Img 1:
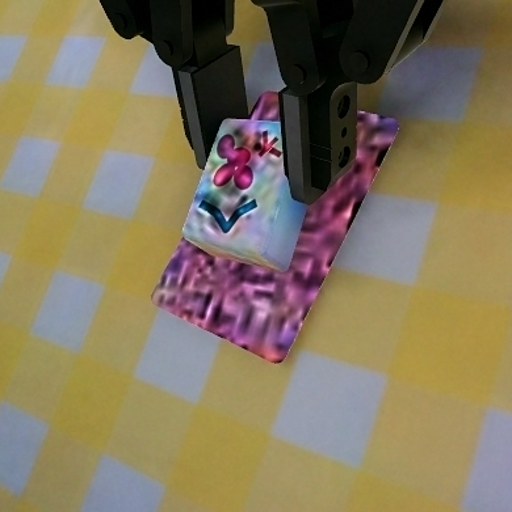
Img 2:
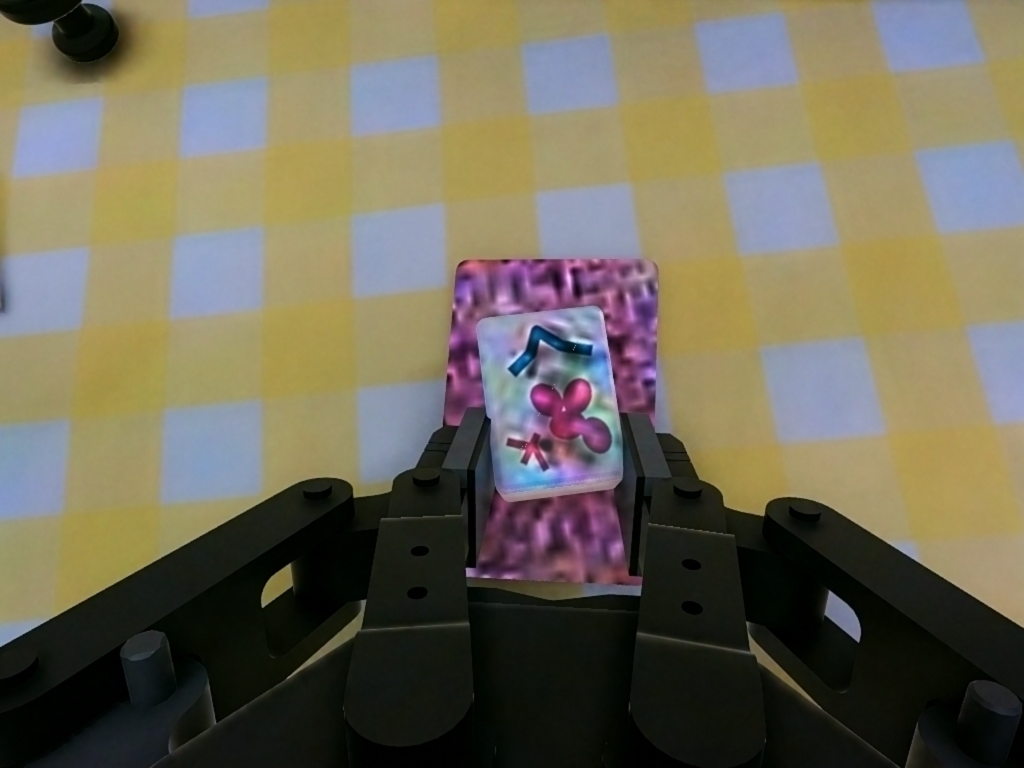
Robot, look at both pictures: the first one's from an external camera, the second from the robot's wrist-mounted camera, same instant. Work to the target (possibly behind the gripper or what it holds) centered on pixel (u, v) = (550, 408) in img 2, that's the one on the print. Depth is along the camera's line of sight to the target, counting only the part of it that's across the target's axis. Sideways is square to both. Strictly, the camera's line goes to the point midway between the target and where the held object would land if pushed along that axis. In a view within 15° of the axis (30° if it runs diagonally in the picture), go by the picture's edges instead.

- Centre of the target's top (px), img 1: [268, 215]
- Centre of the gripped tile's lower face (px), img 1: [267, 205]
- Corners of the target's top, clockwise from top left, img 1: [259, 86], [403, 120], [279, 372], [147, 301]
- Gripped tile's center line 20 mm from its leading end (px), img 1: [240, 180]
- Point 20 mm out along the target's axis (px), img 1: [242, 192]
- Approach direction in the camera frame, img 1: [0.47, 0.33, 0.82]
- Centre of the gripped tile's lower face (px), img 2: [549, 414]
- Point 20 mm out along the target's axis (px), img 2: [549, 389]
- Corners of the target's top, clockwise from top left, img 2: [456, 254], [658, 259], [659, 589], [428, 575]
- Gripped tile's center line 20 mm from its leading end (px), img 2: [549, 395]
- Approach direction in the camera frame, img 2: [0.06, 0.26, 0.96]
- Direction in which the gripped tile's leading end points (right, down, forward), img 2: [0.06, 0.27, 0.96]
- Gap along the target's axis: 3.5 mm
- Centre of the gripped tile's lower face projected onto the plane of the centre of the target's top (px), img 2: [549, 417]
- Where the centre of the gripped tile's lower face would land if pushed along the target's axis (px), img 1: [271, 209]
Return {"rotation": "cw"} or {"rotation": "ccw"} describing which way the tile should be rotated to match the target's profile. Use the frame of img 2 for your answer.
{"rotation": "cw"}
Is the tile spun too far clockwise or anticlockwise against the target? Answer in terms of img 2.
anticlockwise
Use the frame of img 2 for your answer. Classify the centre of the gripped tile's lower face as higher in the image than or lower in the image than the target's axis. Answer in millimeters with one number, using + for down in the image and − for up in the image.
2.4
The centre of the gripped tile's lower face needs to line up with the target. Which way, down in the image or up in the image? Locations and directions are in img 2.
Up
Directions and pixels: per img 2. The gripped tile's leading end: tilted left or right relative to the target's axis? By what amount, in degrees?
0 degrees
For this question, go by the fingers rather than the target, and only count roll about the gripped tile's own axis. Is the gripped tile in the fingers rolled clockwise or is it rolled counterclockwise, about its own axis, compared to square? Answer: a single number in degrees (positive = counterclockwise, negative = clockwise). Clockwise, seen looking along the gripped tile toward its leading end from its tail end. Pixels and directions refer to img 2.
9
